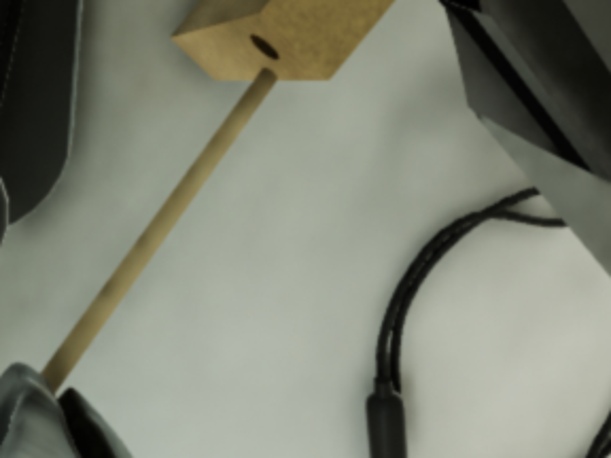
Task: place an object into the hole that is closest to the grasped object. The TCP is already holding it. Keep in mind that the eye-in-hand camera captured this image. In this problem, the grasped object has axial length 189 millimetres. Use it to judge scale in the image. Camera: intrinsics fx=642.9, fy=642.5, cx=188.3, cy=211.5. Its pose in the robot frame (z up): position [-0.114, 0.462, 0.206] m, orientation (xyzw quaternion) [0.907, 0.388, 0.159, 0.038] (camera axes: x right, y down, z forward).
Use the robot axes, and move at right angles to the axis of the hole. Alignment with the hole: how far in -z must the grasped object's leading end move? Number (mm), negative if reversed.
-1.0
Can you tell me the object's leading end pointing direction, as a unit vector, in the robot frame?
[-0.12, 0.97, -0.19]
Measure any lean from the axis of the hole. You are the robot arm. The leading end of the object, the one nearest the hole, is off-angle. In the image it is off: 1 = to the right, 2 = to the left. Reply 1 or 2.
2
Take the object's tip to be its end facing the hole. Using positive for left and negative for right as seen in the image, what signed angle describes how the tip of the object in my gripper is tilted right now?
3°
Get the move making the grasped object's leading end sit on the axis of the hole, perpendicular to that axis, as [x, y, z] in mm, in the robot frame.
[-5.0, -0.6, 1.0]
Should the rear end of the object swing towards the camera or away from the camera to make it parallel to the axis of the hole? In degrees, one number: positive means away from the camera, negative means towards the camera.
10
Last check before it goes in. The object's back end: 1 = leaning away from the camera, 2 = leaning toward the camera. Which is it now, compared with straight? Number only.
2
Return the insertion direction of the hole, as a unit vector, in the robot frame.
[-0.12, 0.99, 0.00]
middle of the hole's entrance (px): [264, 47]
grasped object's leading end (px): [269, 74]
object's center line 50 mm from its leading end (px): [137, 258]
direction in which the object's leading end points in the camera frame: [0.57, -0.80, 0.19]
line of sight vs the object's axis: 65°
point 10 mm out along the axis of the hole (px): [235, 82]
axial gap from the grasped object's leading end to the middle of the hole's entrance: 3.1 mm
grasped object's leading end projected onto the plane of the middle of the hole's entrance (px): [278, 63]
